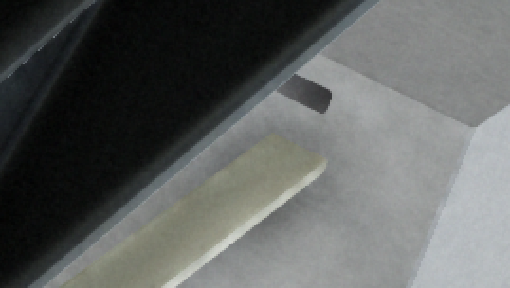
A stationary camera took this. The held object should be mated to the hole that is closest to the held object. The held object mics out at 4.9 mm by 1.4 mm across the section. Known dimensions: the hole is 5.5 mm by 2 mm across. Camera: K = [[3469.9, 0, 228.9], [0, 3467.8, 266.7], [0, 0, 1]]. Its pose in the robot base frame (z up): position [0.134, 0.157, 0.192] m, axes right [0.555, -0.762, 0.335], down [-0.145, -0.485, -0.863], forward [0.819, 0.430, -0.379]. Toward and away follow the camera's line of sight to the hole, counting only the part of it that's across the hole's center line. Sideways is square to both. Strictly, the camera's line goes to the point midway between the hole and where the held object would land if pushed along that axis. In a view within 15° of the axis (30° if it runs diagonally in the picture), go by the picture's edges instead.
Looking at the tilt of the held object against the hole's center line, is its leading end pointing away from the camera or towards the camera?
towards
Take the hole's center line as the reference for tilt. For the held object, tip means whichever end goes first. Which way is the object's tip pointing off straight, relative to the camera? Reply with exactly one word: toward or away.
toward
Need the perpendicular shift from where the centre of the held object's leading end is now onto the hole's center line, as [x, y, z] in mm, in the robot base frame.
[-0.8, 3.6, 2.1]
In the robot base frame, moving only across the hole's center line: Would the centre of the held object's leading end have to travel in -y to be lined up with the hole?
no
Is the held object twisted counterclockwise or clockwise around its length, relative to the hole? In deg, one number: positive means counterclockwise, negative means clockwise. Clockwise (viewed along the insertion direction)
1
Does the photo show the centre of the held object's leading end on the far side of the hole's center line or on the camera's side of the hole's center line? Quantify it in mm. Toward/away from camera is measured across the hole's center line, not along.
camera's side, 0.5 mm
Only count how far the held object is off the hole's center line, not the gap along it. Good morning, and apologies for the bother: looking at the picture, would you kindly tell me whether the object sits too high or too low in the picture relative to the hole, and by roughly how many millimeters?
Too low, by 4.2 mm
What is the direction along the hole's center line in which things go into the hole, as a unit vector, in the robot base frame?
[0.98, 0.22, 0.00]
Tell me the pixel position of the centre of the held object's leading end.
(296, 153)
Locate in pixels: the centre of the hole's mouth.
(297, 88)
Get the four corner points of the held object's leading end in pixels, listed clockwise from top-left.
(270, 131), (328, 159), (323, 174), (265, 146)
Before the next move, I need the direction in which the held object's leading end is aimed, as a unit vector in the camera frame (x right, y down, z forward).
[0.40, -0.32, 0.86]
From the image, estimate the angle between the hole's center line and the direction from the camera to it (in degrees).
24°
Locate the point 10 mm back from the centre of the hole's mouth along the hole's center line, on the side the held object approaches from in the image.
(249, 115)
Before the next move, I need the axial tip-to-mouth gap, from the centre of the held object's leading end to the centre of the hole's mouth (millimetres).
7.1 mm
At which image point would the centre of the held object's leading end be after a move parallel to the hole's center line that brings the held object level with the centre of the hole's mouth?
(330, 132)
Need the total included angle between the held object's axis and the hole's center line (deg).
5°
